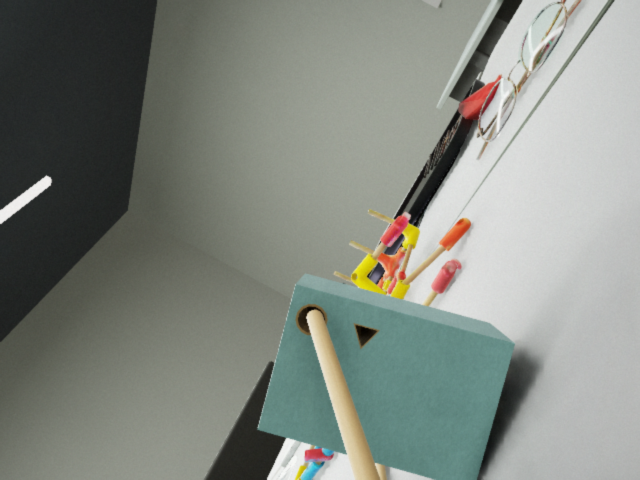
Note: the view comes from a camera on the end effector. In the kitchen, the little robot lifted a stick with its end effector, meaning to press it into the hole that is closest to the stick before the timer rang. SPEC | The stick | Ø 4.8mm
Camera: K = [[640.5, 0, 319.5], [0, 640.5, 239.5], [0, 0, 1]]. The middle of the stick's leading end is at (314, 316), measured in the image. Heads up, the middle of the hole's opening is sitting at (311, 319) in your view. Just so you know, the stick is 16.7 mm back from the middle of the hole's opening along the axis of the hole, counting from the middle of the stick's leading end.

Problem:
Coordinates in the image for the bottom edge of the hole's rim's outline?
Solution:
(311, 333)

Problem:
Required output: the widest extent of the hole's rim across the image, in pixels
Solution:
27 px

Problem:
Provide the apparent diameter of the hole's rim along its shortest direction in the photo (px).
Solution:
26 px

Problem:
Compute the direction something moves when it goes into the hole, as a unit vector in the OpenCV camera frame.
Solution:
[0.06, -0.04, 1.00]

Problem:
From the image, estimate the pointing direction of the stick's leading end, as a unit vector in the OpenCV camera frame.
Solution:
[-0.16, -0.35, 0.92]

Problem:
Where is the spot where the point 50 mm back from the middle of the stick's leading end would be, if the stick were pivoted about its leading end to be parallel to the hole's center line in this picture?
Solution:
(298, 352)

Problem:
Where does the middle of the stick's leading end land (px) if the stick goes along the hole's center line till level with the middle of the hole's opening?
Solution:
(317, 308)

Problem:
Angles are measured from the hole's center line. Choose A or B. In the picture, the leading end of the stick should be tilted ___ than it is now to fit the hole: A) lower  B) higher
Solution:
A

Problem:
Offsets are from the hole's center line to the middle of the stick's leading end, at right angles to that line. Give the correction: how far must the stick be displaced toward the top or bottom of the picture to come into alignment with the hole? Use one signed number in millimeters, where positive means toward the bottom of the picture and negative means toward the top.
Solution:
+4 mm

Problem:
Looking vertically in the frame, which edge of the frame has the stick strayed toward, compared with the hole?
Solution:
The top edge

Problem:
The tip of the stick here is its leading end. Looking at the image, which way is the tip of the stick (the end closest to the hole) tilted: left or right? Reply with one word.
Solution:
left
